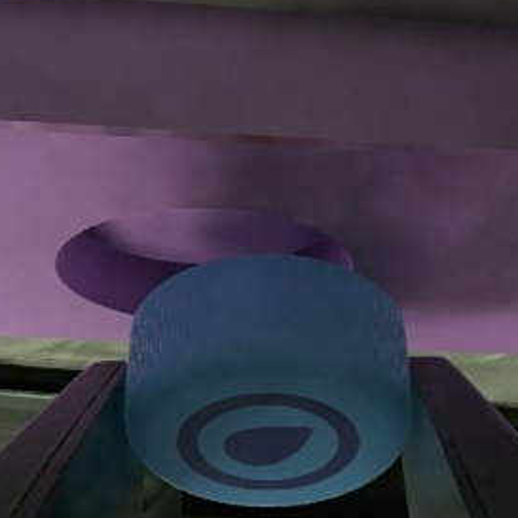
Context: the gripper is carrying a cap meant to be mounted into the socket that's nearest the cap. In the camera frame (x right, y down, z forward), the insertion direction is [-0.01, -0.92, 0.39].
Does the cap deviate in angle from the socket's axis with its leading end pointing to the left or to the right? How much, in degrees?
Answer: right, 0.9°
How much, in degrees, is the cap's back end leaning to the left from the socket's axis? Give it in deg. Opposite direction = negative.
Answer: 0.9
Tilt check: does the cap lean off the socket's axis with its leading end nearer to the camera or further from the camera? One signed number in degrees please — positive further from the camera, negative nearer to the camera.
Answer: 17.2
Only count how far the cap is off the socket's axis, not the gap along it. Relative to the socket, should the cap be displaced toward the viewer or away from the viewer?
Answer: Toward the viewer
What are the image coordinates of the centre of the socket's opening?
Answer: [205, 272]
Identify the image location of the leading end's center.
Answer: [268, 343]
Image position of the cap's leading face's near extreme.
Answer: [272, 253]
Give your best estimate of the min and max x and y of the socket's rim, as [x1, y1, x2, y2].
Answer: [54, 208, 352, 322]
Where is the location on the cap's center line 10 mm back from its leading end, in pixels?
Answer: [268, 413]
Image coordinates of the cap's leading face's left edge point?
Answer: [130, 341]
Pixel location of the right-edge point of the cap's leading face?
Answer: [405, 344]
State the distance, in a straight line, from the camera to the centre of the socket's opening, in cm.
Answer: 14.3 cm
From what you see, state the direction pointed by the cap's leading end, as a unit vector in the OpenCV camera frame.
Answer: [-0.01, -0.76, 0.64]
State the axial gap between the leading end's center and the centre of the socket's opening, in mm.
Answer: 7.2 mm
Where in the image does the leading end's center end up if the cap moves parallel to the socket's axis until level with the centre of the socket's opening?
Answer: [267, 287]
